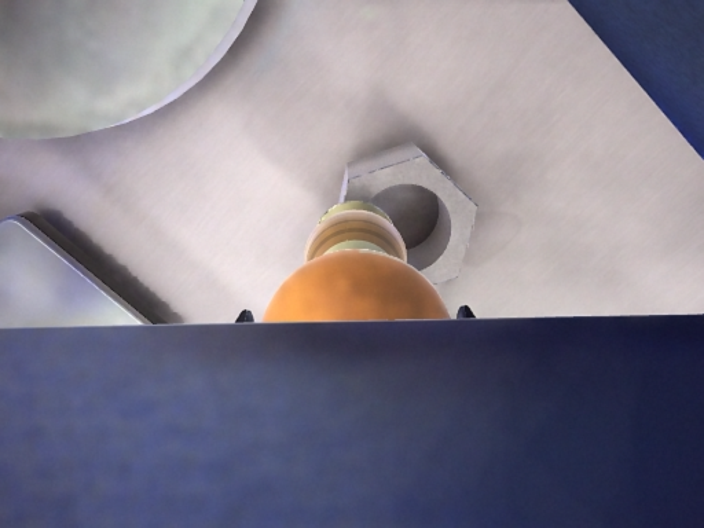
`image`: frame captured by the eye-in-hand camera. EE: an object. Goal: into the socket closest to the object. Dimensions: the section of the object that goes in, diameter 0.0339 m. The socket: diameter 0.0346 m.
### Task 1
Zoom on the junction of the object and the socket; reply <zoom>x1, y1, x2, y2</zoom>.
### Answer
<zoom>190, 50, 530, 390</zoom>
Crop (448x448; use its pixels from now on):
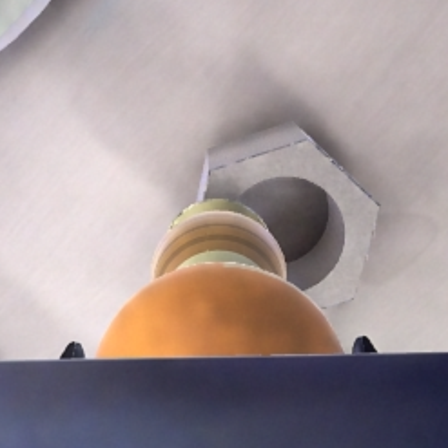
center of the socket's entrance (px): x=283, y=237
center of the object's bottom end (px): x=218, y=251
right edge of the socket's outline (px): x=344, y=222
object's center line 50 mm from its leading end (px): x=218, y=319
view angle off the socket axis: 16 degrees
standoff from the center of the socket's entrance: 6 mm
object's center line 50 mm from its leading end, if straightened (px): x=223, y=316
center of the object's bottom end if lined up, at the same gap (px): x=286, y=243
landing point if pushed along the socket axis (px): x=217, y=245
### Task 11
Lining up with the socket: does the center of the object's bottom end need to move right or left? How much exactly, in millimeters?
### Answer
right, 19 mm
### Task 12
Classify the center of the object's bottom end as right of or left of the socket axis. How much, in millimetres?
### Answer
left, 19 mm
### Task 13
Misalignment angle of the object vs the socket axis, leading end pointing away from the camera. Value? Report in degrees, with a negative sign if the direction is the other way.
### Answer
-1
